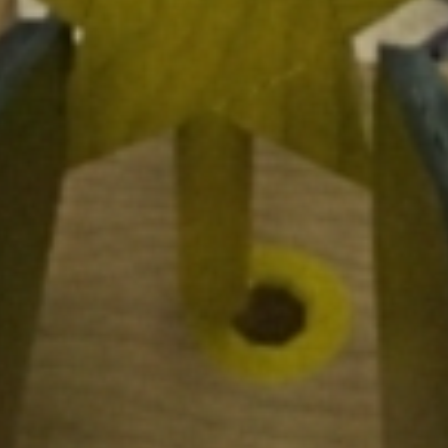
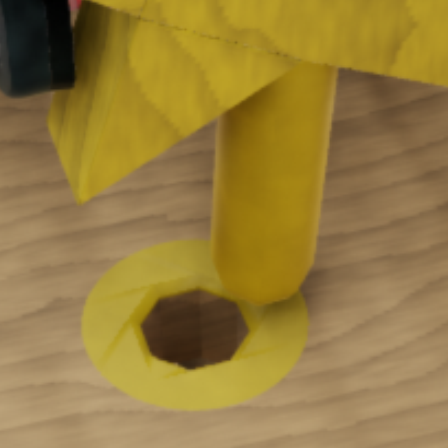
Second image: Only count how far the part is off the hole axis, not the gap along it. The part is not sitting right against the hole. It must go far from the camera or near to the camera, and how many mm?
Near to the camera, by 3.6 mm.
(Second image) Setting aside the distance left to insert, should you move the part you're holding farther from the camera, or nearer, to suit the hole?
Nearer
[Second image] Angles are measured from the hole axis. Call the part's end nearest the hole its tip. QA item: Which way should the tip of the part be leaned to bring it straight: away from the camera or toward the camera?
The tip should be leaned 8° toward the camera.
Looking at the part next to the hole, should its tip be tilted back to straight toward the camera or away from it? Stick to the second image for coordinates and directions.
Its tip should be tilted back toward the camera.
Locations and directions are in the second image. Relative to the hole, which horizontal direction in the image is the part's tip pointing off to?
Left
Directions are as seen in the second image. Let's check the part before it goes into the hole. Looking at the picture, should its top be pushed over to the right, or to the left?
Left
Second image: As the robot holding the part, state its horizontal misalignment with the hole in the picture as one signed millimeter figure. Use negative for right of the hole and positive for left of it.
-7.1 mm
